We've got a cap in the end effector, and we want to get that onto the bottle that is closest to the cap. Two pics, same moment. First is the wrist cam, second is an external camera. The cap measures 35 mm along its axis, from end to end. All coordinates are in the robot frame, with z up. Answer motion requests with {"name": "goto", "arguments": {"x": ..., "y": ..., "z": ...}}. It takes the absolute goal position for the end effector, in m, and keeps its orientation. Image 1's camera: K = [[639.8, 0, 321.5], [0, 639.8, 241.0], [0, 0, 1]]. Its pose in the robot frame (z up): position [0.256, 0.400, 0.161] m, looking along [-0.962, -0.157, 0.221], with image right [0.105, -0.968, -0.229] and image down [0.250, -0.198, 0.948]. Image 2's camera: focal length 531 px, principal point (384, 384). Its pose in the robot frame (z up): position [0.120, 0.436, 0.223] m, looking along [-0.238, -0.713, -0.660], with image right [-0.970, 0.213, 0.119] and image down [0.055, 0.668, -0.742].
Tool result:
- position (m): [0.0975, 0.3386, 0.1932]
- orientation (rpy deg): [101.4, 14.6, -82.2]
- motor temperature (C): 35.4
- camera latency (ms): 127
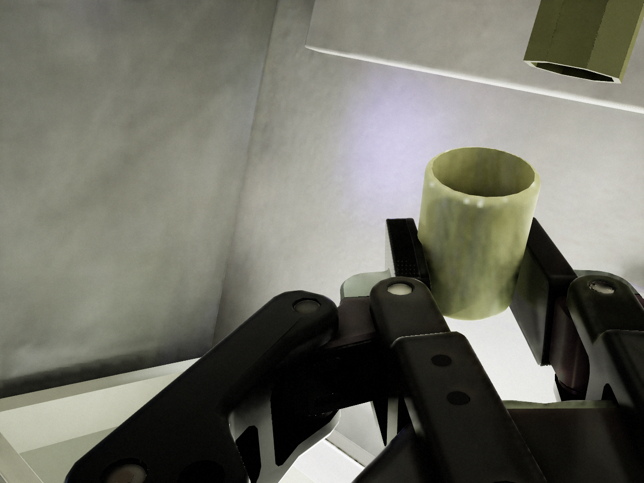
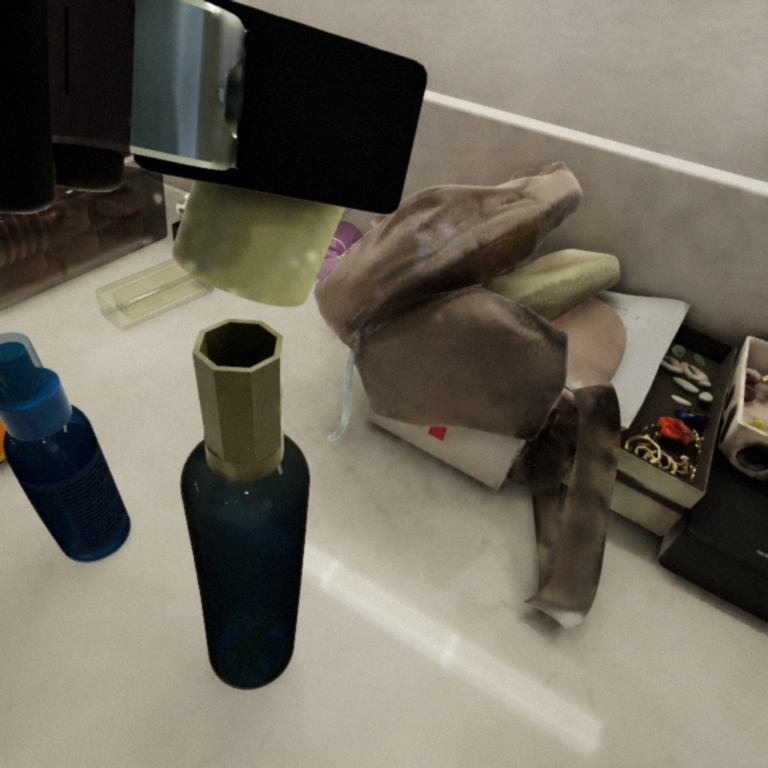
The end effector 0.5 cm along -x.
{"name": "goto", "arguments": {"x": 0.0925, "y": 0.3386, "z": 0.1932}}
